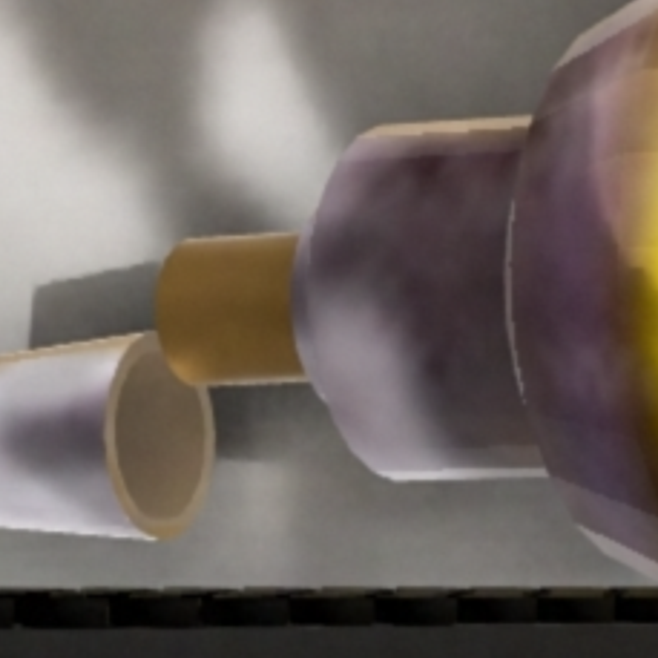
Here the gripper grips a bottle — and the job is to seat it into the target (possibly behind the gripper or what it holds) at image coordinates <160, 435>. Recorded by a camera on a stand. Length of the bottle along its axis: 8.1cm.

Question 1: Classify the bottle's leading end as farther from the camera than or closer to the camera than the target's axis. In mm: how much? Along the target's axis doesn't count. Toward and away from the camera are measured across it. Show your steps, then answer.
Leading end at (194, 312), target at (160, 435)
Gap along the axis ≈ 3.9 mm
Pushed straight in, it lands at (127, 315)
Its miss has a component of 27.7 px closer to the camera
Scale that way ≈ 10.33 px/mm
Offset = 27.7 / 10.33 = 2.7 mm
Answer: 2.7 mm closer
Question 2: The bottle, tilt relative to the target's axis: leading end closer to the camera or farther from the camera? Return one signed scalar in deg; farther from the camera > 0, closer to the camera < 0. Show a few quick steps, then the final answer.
Leading end at (194, 312)
20 mm back along its center line: (547, 296)
If it were straight, that would be at (552, 295)
The difference has a component of 4.6 px closer to the camera
At about 9.12 px/mm, that's 4.6 / 9.12 = 0.5 mm
Its tail end leans asin(0.5 / 20) = 1° that way, so its leading end points farther from the camera
Answer: 1
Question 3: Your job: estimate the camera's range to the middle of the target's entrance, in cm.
22.6 cm
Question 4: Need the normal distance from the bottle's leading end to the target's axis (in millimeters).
6.7
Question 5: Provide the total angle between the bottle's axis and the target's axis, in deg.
1
